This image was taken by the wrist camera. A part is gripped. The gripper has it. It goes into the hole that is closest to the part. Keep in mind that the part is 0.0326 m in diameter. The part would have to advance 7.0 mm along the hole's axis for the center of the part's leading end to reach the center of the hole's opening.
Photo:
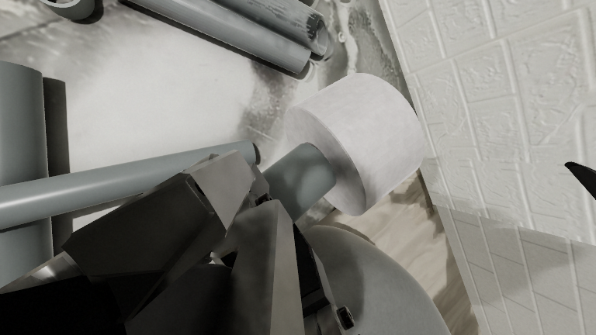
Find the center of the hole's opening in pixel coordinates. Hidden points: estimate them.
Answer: (318, 164)

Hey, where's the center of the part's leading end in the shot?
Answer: (315, 165)

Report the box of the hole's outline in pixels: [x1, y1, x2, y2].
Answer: [303, 142, 336, 186]

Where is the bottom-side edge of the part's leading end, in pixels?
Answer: (332, 186)

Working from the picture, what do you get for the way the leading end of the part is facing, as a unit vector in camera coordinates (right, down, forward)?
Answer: [0.73, -0.58, 0.37]

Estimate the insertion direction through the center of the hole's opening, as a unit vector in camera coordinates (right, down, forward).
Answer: [0.81, -0.53, 0.26]

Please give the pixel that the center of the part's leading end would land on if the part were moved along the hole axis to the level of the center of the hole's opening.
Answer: (325, 159)

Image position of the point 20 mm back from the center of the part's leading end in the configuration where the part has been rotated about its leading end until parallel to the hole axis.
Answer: (288, 183)

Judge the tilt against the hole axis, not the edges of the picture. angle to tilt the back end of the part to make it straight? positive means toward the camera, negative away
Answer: -6.4°

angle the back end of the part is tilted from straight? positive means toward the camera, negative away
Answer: +6.4°

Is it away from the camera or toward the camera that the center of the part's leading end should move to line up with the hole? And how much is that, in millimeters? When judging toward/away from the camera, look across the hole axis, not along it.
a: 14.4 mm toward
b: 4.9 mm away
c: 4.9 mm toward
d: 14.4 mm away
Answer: d
